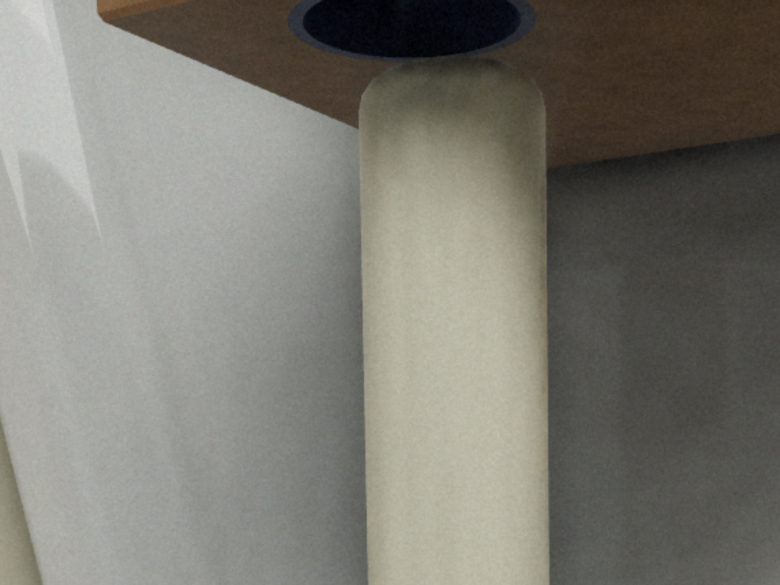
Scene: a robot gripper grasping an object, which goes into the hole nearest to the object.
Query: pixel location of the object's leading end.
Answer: (451, 75)

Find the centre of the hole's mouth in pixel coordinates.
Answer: (412, 23)

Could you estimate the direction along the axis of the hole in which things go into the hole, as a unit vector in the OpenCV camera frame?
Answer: [-0.02, -1.00, -0.09]

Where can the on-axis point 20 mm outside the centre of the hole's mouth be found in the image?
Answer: (418, 298)

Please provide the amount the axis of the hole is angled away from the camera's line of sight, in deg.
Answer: 71°

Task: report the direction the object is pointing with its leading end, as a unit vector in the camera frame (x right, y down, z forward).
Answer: [-0.01, -1.00, -0.09]

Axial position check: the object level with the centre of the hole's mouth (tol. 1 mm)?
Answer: No

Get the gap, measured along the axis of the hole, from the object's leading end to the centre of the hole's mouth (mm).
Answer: 2.7 mm

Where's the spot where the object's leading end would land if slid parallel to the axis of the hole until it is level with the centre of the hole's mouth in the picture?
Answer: (450, 38)

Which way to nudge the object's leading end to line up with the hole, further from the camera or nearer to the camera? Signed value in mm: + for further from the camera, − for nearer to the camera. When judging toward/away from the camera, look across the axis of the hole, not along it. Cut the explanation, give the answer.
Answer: -3.4

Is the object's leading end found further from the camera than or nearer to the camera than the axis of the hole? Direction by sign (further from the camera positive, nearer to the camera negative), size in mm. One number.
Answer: 3.4

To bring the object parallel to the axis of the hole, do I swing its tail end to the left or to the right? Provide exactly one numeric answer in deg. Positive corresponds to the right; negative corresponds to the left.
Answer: 0
